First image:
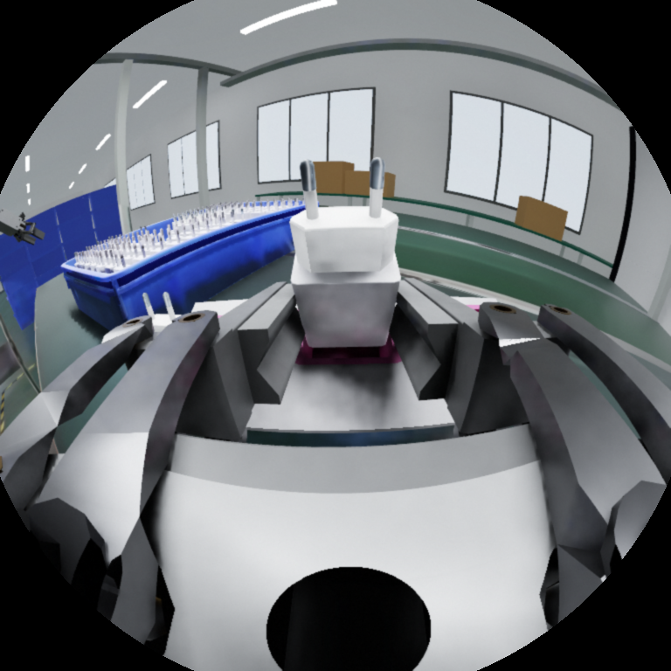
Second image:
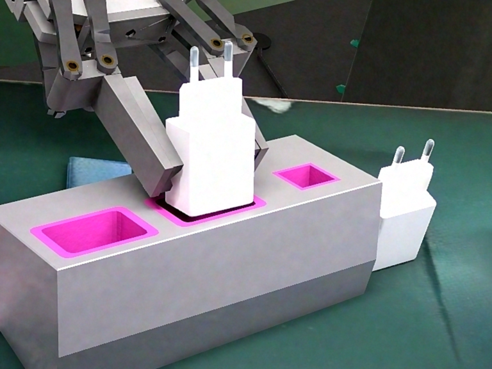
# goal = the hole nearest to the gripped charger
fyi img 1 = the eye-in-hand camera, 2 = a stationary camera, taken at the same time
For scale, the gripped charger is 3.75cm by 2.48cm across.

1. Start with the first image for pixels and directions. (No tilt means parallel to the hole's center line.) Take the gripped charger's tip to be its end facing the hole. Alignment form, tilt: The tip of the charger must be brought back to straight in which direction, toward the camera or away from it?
The tip must be brought back 3.3° toward the camera.
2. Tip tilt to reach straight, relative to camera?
3.3° toward the camera.
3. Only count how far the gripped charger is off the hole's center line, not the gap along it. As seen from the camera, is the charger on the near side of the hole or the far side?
far
